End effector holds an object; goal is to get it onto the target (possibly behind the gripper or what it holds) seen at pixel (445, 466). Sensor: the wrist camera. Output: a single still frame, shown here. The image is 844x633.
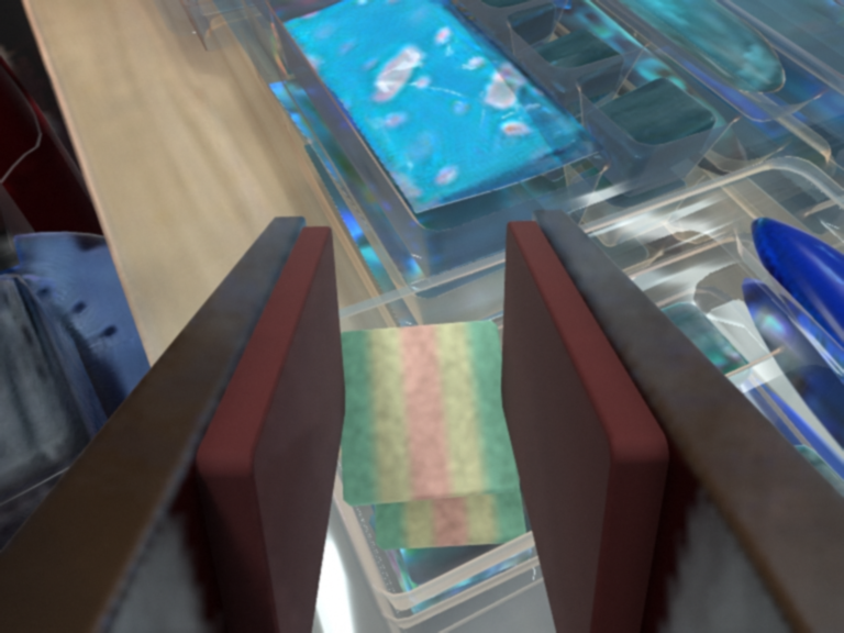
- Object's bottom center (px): (424, 412)
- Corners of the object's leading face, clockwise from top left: (338, 338), (495, 325), (517, 492), (345, 507)
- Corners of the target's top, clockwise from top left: (372, 403), (507, 396), (528, 537), (374, 546)
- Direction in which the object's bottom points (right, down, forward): [0.00, 0.37, 0.93]
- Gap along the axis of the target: 16 mm
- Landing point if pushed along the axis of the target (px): (424, 464)
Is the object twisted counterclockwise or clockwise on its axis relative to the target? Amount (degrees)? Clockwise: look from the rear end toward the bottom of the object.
Counterclockwise, 2 degrees
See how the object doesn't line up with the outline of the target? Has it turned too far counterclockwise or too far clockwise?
counterclockwise
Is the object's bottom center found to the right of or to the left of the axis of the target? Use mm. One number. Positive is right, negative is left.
-3
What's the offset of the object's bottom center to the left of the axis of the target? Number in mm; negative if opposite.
3
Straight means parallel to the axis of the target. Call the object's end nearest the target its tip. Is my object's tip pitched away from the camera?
Yes.
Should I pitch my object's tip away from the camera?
No.
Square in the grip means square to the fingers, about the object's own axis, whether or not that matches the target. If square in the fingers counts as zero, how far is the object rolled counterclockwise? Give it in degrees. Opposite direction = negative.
3
